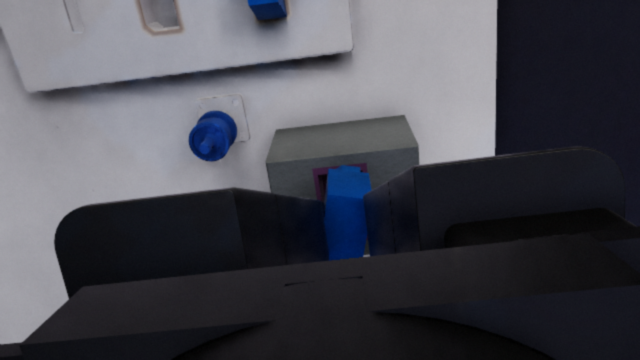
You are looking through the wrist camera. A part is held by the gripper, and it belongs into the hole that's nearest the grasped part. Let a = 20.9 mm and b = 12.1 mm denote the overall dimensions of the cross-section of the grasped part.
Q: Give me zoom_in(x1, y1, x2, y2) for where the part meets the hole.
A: zoom_in(230, 80, 440, 290)
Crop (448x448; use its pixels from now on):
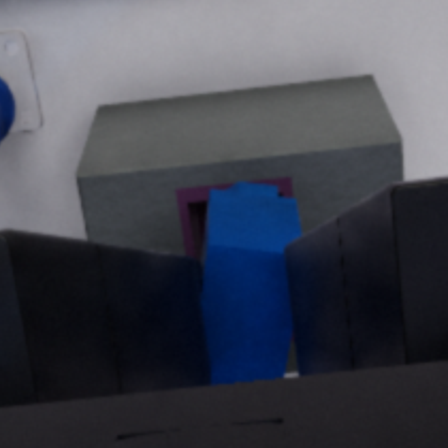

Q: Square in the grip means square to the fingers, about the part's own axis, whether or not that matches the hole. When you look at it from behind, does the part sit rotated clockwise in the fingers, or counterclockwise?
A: clockwise

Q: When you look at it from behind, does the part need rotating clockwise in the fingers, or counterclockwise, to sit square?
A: counterclockwise

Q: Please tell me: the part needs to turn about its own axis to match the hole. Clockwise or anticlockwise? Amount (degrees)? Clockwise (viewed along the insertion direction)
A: 14° anticlockwise

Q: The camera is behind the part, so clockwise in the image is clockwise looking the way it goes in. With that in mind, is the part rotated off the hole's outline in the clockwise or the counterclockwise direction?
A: It's rotated off in the clockwise direction.

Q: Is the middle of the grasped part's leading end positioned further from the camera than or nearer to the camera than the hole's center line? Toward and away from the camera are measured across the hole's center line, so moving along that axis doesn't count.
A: Nearer

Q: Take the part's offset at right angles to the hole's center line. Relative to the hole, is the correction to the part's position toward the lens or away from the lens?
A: Away from the lens
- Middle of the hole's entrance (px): (243, 266)
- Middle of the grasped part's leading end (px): (242, 234)
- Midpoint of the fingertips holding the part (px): (256, 283)
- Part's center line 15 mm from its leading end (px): (244, 281)
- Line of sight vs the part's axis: 26°
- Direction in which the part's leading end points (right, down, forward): [0.03, -0.41, 0.91]

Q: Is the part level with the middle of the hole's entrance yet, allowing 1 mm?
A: No
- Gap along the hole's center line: 3 mm
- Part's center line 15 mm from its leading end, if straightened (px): (245, 280)
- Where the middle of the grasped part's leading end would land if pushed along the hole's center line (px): (242, 225)
